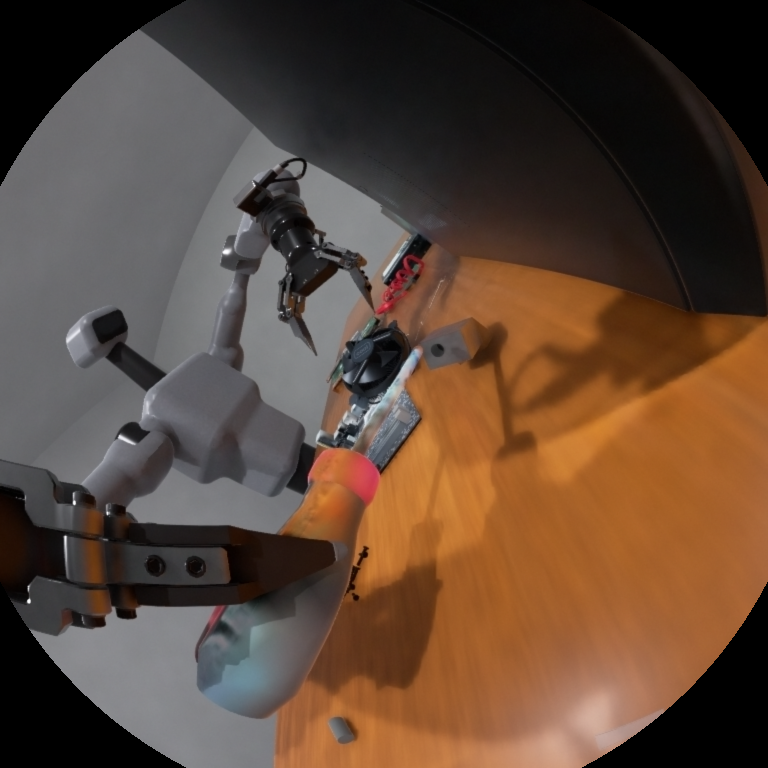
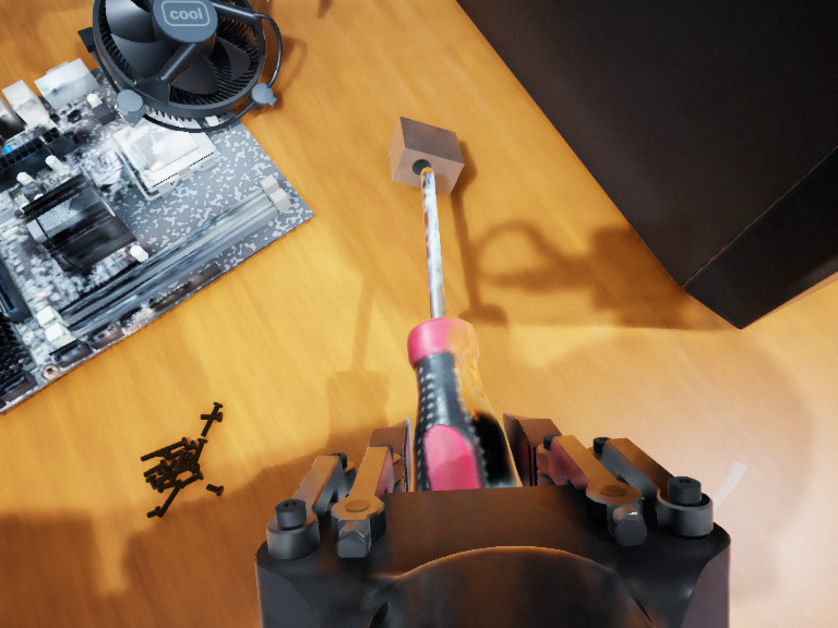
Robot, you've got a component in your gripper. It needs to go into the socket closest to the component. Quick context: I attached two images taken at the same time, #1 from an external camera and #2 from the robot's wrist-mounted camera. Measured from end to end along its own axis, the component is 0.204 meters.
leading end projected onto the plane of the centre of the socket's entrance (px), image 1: [428, 339]
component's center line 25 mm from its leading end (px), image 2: [432, 208]

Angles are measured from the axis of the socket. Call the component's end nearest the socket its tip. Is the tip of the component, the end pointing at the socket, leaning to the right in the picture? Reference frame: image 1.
No

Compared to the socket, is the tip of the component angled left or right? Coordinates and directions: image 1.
Left.

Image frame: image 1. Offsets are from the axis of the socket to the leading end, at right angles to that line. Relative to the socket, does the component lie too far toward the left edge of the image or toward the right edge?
It lies too far toward the left edge.

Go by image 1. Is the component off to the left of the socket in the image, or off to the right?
It's off to the left.
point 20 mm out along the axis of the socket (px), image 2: [425, 188]
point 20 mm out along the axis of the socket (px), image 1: [427, 361]
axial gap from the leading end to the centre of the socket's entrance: 1.86 cm
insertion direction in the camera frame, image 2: [-0.10, -0.71, 0.69]
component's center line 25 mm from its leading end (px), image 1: [408, 371]
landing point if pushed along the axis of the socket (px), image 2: [422, 151]
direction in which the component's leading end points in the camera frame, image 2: [-0.10, -0.85, 0.52]

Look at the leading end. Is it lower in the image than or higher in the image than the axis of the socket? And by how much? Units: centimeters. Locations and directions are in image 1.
0.66 cm higher

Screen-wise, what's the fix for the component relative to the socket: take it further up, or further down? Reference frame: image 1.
Take it further down on the screen.
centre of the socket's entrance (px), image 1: [437, 350]

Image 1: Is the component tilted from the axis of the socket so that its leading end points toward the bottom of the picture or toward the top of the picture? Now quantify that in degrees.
8° up

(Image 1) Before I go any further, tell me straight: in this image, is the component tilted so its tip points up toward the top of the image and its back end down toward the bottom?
Yes
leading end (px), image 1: [418, 349]
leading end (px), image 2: [426, 170]
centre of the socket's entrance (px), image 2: [421, 167]

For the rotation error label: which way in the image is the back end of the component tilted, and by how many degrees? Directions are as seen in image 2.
Left, 3°

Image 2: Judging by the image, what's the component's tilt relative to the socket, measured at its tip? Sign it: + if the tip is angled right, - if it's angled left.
3°
